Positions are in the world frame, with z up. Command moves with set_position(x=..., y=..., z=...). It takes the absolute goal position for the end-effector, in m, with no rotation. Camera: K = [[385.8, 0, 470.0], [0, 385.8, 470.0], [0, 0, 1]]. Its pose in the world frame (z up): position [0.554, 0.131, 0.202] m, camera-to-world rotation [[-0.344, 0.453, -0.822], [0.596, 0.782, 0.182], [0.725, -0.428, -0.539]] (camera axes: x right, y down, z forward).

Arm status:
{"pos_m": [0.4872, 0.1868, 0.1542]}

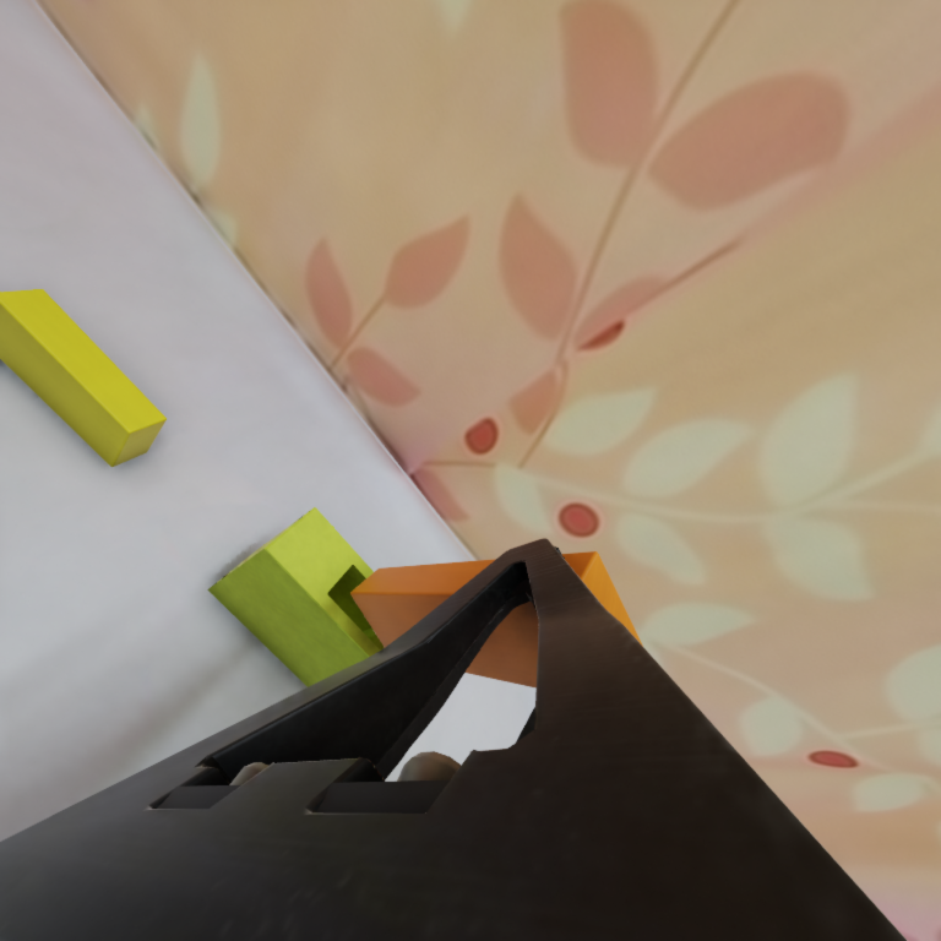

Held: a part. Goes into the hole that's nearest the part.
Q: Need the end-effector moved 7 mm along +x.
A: set_position(x=0.4942, y=0.1868, z=0.1542)

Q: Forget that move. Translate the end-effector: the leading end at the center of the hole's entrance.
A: set_position(x=0.4828, y=0.1844, z=0.1414)
